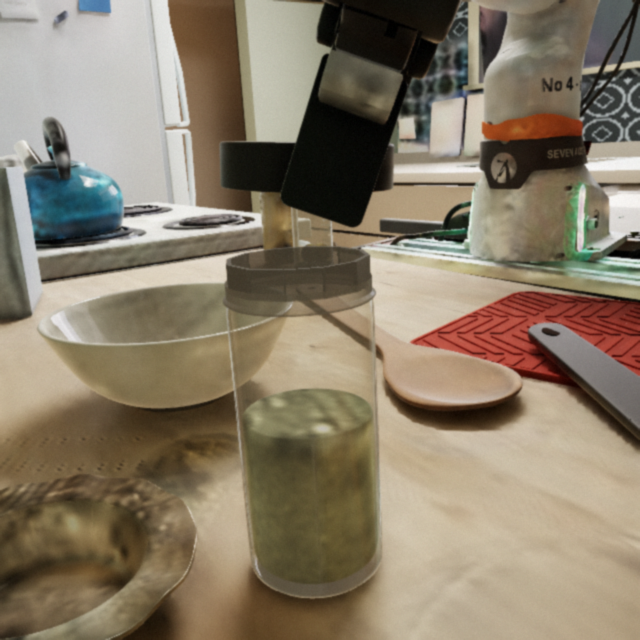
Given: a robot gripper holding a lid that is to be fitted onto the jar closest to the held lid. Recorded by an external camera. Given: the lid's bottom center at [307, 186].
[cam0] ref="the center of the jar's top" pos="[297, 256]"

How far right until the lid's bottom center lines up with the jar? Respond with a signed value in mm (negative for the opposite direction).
-4.4
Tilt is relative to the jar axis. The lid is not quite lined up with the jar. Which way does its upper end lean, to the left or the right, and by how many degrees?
To the right, 4°
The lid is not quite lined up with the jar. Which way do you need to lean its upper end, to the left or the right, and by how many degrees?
To the left, 4°
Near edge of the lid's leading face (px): [308, 193]
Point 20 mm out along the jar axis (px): [292, 189]
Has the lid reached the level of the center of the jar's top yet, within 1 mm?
No
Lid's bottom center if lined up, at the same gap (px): [292, 187]
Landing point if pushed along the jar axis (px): [311, 255]
